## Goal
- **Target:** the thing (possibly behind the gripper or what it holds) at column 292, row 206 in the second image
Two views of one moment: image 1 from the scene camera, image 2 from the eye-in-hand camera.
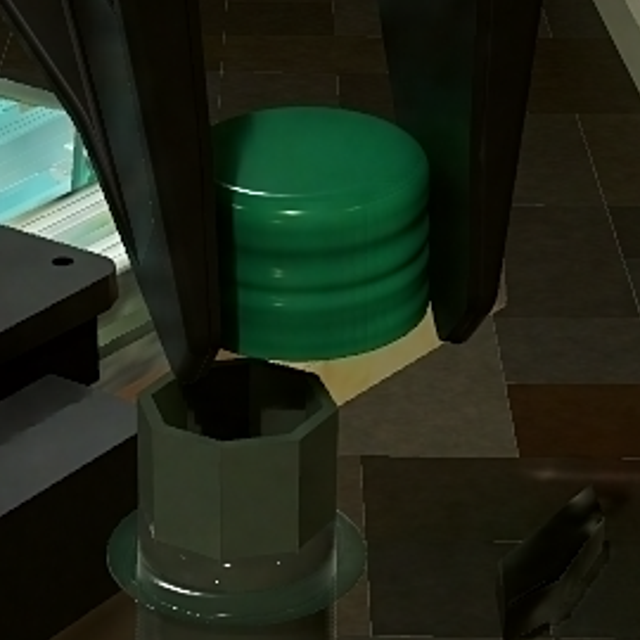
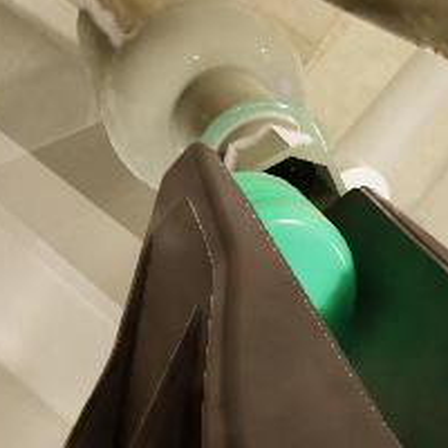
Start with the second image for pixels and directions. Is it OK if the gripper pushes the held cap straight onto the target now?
No. Swing the held cap's back end 3.1° to the left, pivoting on its leading end. Move the held cap 10.4 mm to the right and 3.6 mm toward the top of the picture. Then slide it straight on.
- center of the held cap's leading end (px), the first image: (302, 302)
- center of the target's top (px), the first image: (237, 401)
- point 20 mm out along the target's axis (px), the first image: (237, 213)
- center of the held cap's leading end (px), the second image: (240, 253)
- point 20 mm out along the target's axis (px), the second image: (335, 261)
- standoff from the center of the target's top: 6.7 mm
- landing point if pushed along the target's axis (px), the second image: (230, 234)
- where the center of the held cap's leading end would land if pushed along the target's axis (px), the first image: (301, 362)

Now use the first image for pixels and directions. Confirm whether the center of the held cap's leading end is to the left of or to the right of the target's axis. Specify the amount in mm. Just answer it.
6.4 mm right

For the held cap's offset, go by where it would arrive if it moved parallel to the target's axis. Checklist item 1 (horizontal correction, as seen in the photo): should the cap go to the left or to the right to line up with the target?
Left

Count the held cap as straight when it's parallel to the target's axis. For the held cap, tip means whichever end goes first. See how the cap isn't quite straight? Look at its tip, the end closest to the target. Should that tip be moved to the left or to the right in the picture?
Left

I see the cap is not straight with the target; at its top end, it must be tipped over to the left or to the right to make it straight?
It must be tipped to the right.
